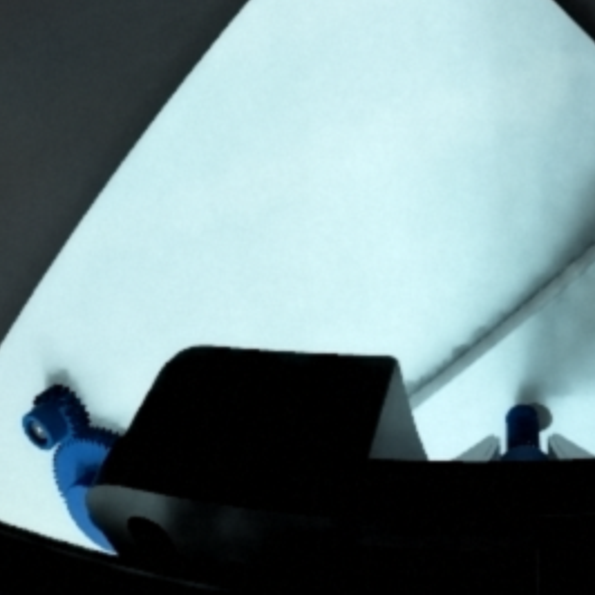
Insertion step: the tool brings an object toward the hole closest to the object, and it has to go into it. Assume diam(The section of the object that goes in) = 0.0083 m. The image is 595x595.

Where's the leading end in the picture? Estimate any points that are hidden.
(521, 415)
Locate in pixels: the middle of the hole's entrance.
(535, 418)
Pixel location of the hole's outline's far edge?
(532, 431)
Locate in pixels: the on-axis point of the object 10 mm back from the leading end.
(522, 439)
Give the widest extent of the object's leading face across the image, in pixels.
33
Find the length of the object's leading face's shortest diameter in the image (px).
25
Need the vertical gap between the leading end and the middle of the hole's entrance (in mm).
3
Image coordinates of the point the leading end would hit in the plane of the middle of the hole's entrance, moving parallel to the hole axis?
(523, 409)
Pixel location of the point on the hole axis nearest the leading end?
(534, 424)
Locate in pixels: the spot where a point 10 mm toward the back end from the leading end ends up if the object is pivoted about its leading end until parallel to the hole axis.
(517, 436)
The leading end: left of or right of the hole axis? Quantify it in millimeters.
4 mm left
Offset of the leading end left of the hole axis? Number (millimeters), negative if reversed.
4
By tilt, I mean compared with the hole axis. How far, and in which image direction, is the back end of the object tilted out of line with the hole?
8° to the right
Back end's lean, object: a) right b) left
a
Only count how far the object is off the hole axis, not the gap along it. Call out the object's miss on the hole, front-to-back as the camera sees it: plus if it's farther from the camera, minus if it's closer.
-2 mm
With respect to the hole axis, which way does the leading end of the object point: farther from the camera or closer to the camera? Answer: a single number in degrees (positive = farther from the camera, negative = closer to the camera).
-3
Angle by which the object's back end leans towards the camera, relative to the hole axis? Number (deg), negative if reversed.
-3
